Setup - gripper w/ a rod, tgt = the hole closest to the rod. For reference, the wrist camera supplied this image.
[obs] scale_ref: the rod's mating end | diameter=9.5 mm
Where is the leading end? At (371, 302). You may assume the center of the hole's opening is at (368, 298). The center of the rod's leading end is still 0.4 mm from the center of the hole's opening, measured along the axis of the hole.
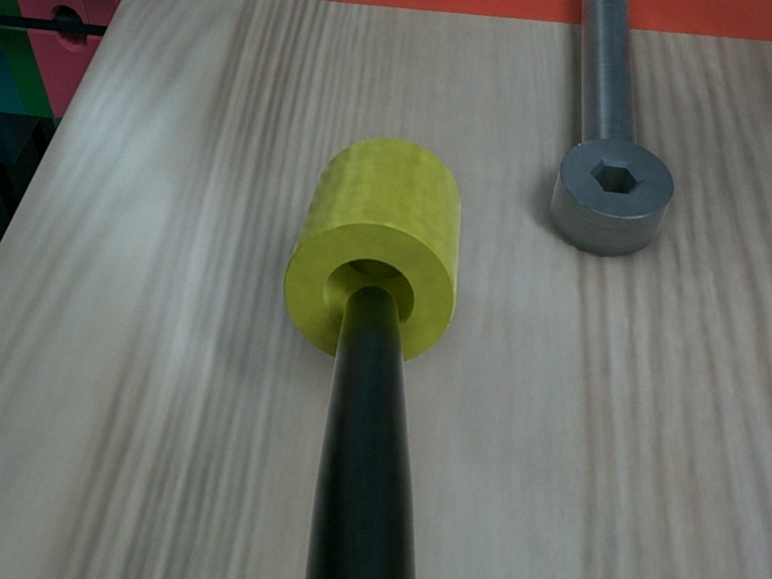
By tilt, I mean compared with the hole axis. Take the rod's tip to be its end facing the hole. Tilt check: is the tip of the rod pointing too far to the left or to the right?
left

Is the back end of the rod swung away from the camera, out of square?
No

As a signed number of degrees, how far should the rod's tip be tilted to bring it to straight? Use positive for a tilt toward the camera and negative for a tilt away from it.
+4.9°

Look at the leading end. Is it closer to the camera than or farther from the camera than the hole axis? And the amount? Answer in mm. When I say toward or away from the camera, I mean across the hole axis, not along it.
0.5 mm farther

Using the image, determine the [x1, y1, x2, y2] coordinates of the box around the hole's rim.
[323, 258, 414, 335]

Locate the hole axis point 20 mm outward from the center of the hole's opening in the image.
(352, 377)

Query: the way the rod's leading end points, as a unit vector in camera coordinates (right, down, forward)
[0.01, -0.48, 0.88]

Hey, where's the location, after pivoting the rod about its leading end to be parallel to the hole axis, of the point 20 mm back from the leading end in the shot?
(355, 383)

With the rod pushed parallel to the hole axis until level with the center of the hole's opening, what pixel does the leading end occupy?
(371, 301)
